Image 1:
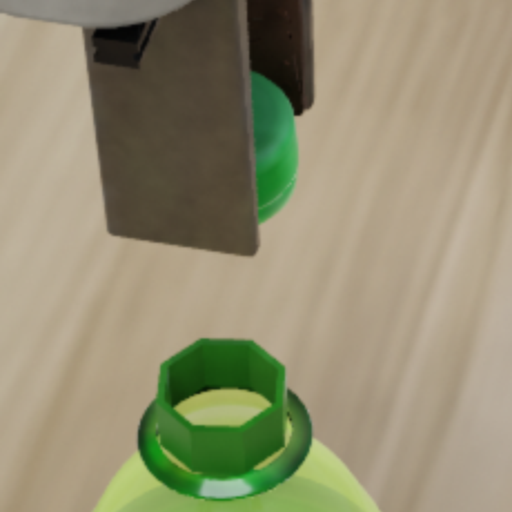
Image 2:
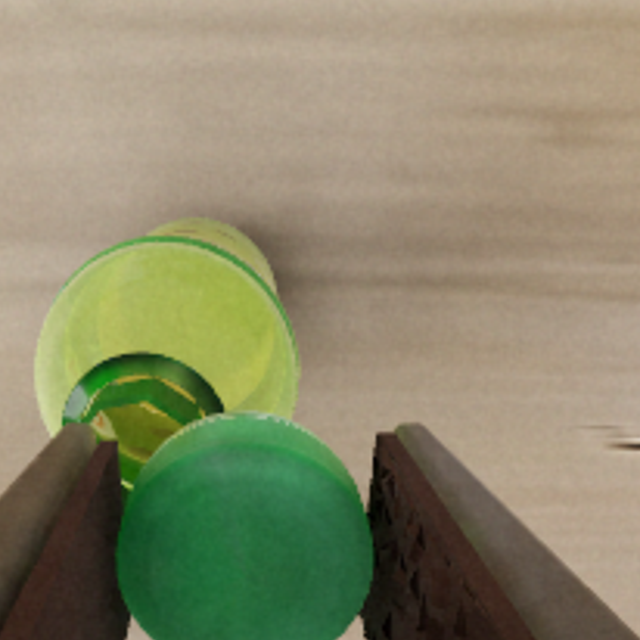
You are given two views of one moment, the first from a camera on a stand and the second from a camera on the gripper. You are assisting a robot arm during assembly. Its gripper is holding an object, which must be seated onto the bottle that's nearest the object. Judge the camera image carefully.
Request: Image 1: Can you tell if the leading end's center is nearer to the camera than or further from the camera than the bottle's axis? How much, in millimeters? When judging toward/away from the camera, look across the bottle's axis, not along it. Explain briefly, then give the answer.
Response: Image 1: leading end at (216, 178), bottle at (221, 384)
Image 2: leading end at (244, 520), bottle at (137, 461)
Let g be the gap along the axis, d the offset away from image 1's camera, and s the offset to the right in image 1
s ≈ 1.7 mm
In image 1 it looks 37.1 mm out along the axis: 0.68 g + 0.73 d = 37.1
In image 2 it looks 1.9 mm out along the axis: 0.36 g - 0.61 d + 0.7 s = 1.9
Solving: g = 34.2 mm, d = 19.0 mm
So: Further, 19.0 mm
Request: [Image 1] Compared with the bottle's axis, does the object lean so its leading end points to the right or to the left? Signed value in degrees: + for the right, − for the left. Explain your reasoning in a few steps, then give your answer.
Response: Leading end at (216, 178)
10 mm back along its center line: (213, 137)
If it were straight, that would be at (213, 138)
The difference has a component of 0.7 px to the left
At about 5.66 px/mm, that's 0.7 / 5.66 = 0.1 mm
Its tail end leans asin(0.1 / 10) = 1° that way, so its leading end points to the right
So: 1
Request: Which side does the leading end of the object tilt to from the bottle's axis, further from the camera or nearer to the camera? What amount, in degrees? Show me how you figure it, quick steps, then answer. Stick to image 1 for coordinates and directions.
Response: If it were straight, the object would be seen about 46° from end-on
It's seen about 47° from end-on
Its tail end leans 47 - 46 = 1° further from the camera, so its leading end points nearer to the camera
So: Nearer, 1°
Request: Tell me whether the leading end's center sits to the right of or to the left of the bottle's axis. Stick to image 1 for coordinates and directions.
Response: Right
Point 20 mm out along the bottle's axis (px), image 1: (215, 308)
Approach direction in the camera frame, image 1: [-0.04, 0.69, 0.72]
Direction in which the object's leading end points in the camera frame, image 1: [-0.03, 0.70, 0.72]
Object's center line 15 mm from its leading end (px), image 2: (245, 573)
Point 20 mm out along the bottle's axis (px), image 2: (119, 507)
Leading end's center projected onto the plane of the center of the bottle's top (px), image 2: (244, 439)
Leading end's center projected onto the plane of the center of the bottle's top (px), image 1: (225, 309)
